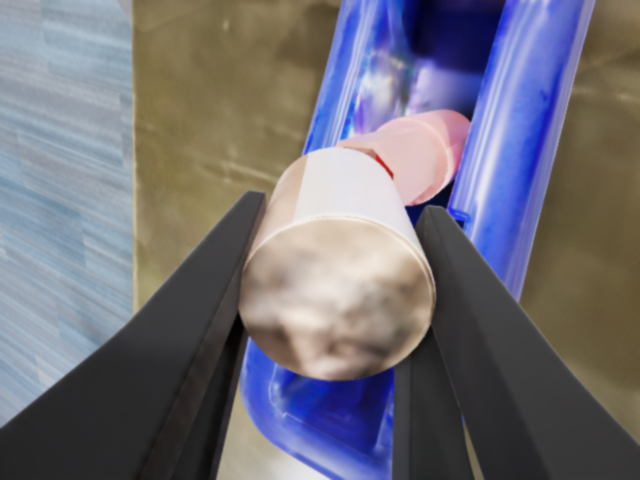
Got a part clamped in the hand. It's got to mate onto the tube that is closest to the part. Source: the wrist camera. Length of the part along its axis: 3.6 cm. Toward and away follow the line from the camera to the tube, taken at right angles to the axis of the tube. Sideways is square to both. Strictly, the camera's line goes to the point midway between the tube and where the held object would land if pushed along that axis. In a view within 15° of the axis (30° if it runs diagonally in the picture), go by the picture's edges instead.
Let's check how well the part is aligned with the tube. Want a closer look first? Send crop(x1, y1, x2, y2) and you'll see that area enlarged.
crop(60, 50, 450, 440)
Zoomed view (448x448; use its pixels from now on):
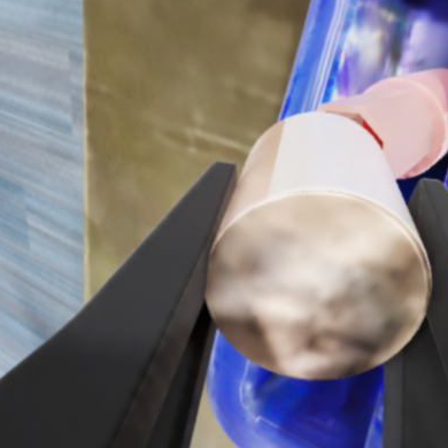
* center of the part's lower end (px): (316, 182)
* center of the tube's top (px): (340, 156)
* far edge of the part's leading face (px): (259, 220)
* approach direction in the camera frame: [0.48, -0.30, 0.82]
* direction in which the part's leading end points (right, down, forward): [0.03, -0.42, 0.90]
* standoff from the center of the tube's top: 8 mm
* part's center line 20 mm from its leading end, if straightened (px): (254, 216)
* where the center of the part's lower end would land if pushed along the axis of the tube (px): (335, 172)
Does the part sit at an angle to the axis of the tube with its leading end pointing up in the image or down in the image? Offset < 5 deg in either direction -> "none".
up
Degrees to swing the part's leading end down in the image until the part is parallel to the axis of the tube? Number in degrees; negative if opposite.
18
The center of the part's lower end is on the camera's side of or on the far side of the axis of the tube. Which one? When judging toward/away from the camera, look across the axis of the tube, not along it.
far side
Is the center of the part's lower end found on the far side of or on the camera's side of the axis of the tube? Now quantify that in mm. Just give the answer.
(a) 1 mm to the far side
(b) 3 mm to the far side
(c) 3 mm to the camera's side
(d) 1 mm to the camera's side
b
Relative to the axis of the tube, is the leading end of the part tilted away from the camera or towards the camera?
away
